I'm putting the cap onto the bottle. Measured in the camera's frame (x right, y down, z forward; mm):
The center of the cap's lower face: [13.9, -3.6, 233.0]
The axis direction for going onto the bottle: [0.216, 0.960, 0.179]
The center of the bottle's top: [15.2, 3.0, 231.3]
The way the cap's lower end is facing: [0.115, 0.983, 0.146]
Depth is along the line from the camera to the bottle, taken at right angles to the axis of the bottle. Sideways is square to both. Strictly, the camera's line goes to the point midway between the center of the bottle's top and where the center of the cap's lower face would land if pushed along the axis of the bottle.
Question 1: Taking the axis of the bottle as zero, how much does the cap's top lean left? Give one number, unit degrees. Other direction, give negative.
-6
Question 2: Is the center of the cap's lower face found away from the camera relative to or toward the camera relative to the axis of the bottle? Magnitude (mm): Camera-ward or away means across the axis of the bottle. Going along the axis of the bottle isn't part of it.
away, 2.9 mm
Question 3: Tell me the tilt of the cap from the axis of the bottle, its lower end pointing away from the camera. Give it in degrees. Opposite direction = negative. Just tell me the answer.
-2
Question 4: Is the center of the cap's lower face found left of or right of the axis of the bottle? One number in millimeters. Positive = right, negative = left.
-0.1
